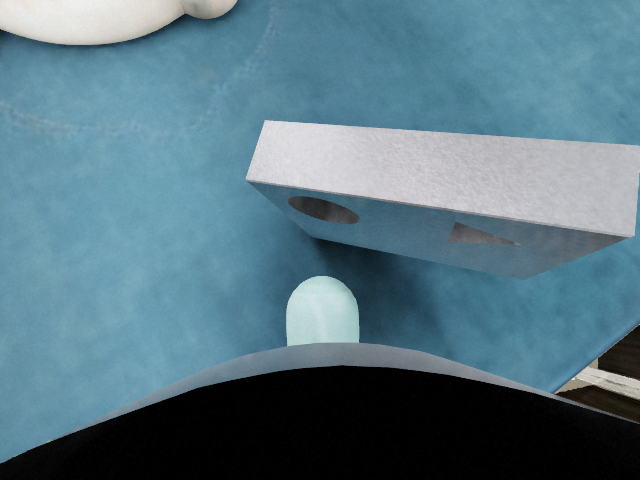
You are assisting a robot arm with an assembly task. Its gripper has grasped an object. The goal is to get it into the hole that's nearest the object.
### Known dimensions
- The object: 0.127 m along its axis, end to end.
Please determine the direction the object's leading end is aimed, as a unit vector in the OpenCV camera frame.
[-0.02, -1.00, 0.08]
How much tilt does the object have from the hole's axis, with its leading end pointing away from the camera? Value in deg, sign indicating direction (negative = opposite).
-6
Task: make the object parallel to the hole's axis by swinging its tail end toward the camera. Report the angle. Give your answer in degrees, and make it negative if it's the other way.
6
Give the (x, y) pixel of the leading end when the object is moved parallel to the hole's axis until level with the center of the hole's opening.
(337, 216)
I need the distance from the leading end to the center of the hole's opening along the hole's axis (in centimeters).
2.9 cm
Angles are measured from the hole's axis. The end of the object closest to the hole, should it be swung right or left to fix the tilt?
It should be swung right.
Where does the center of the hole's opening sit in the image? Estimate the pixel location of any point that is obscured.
(323, 211)
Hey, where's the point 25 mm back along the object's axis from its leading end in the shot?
(322, 332)
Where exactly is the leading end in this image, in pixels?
(321, 275)
